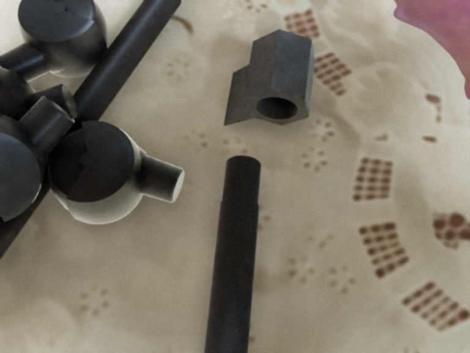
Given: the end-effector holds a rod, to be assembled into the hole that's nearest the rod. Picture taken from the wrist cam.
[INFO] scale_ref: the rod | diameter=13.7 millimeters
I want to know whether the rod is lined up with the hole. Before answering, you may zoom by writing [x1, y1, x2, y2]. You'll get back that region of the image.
[90, 20, 380, 310]
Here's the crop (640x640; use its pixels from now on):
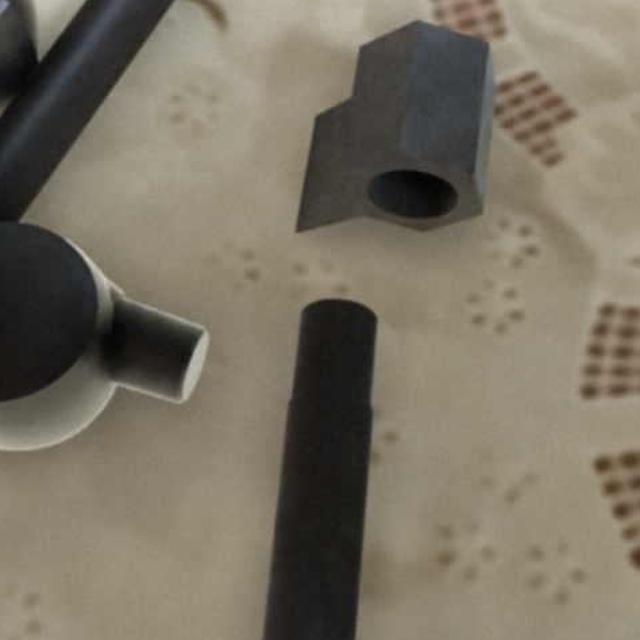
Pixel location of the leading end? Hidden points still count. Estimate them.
[339, 314]
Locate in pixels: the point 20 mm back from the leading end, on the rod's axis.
[328, 428]
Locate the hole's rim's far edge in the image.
[407, 217]
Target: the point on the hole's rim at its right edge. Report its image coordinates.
[458, 201]
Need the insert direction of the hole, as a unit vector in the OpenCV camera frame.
[0.15, -0.91, 0.38]
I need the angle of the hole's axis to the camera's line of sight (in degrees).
60
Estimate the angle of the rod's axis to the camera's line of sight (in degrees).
65
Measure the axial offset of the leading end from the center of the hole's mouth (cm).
2.4
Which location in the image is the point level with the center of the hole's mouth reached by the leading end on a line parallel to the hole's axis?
[359, 188]
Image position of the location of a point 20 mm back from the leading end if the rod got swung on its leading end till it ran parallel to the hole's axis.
[321, 428]
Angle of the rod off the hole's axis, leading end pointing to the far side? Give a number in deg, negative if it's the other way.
1
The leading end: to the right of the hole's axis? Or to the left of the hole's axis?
Left
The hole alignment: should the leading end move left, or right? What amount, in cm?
0.9 cm right
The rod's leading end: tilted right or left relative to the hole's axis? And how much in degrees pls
3° left
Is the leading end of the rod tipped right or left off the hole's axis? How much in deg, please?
3° left
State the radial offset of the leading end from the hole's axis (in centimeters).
0.9
